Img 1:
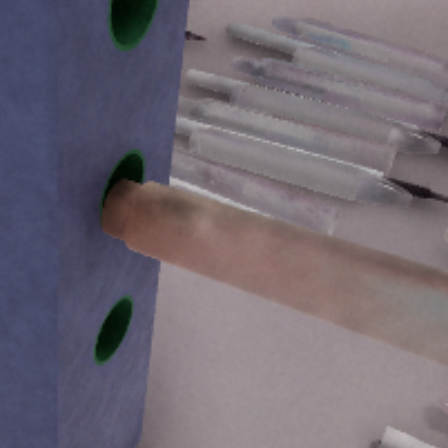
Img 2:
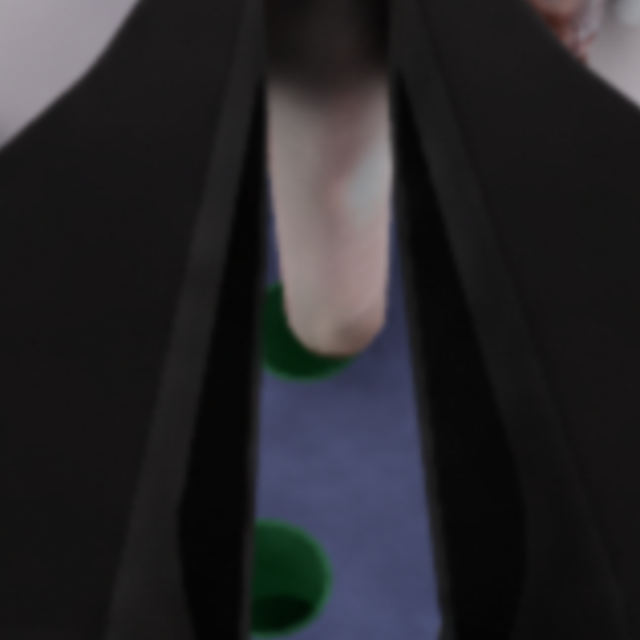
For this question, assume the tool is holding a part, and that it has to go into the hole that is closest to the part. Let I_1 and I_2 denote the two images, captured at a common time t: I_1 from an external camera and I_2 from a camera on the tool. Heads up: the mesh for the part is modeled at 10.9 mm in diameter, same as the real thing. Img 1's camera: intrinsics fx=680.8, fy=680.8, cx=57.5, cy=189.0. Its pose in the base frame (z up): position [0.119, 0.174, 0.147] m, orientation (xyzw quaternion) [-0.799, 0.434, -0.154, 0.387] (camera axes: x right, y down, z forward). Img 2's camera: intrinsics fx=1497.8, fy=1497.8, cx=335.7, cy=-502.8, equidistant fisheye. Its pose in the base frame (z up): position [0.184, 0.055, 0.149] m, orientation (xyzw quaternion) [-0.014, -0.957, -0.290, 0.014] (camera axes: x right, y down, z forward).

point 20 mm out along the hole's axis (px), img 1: [241, 235]
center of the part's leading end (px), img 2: [336, 322]
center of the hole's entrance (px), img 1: [123, 190]
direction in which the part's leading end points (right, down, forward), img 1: [-0.80, -0.27, 0.53]
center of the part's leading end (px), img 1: [117, 207]
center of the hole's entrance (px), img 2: [304, 328]
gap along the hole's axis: 1 mm
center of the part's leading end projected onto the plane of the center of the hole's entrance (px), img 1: [111, 204]
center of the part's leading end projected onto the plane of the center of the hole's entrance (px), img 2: [336, 326]
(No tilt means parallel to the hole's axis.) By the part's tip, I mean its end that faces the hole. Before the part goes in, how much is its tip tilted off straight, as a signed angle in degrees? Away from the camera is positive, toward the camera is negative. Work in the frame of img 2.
+4°
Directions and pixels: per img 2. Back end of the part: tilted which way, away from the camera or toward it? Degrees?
Toward the camera, 4°
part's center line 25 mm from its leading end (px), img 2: [333, 236]
